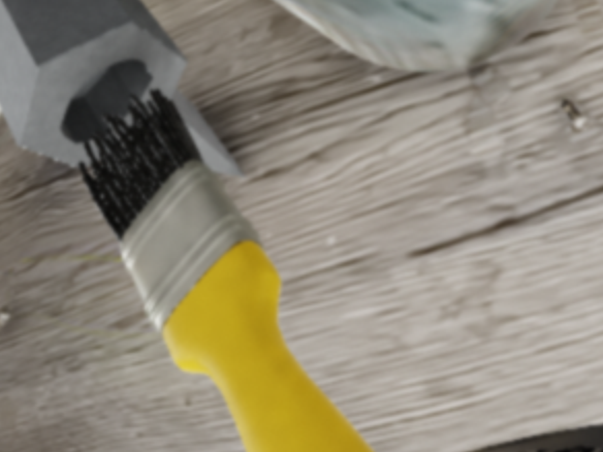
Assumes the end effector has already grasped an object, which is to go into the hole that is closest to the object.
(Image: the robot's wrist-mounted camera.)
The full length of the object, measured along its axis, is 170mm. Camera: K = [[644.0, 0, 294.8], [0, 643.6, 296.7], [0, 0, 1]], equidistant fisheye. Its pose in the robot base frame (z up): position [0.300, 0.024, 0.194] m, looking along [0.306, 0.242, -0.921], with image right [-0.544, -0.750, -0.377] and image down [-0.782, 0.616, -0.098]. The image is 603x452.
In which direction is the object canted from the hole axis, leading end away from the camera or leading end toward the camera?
Away
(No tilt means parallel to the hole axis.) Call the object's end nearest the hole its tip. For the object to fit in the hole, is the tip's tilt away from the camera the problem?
Yes
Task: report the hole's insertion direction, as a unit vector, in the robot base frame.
[1.00, 0.00, 0.00]
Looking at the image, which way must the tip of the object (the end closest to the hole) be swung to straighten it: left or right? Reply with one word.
left
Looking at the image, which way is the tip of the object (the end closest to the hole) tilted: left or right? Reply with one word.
right
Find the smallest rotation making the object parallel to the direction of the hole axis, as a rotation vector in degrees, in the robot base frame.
[0, -18, -4]
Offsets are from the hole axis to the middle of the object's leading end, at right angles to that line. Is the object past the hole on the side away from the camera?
No
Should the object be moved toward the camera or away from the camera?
away from the camera
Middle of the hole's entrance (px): (104, 102)
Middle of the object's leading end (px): (124, 137)
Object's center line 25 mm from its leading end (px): (155, 194)
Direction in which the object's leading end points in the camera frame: [-0.46, -0.67, 0.59]
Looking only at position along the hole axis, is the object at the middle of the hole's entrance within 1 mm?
No
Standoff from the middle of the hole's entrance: 17.8 mm
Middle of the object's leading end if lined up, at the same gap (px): (132, 146)
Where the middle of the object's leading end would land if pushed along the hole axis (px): (97, 92)
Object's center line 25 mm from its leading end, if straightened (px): (171, 211)
